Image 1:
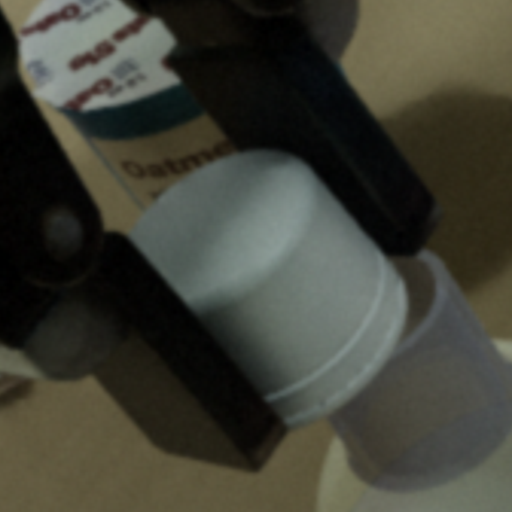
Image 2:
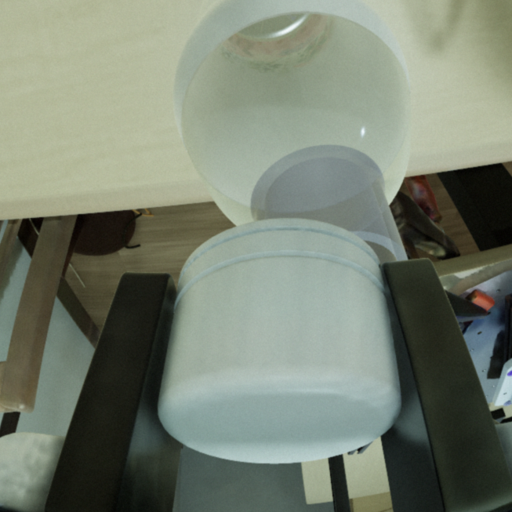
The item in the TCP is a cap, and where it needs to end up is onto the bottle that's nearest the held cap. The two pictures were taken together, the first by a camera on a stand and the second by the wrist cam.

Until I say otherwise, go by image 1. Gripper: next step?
Swing the cap's tail end 4 deg right, pivoting on its leading end. Move the cap 8.8 mm right and 2.8 mm farther from the camera. Then push it straight on.
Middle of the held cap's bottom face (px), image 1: [305, 345]
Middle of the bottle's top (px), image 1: [361, 309]
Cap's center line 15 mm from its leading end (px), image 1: [248, 269]
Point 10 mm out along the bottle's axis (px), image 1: [329, 256]
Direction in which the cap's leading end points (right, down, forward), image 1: [0.52, 0.66, 0.54]
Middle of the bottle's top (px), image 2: [335, 285]
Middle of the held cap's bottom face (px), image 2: [280, 291]
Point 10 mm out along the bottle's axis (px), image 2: [346, 337]
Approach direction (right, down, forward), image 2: [-0.04, -0.55, 0.84]
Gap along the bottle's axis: 1.8 mm
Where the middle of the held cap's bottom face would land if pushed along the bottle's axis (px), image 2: [280, 282]
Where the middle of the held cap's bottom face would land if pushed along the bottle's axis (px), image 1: [311, 354]
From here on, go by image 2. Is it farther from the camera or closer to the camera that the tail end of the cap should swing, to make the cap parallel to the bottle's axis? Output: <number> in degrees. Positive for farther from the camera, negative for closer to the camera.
+3
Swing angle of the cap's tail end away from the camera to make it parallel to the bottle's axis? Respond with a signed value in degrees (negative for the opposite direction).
+3
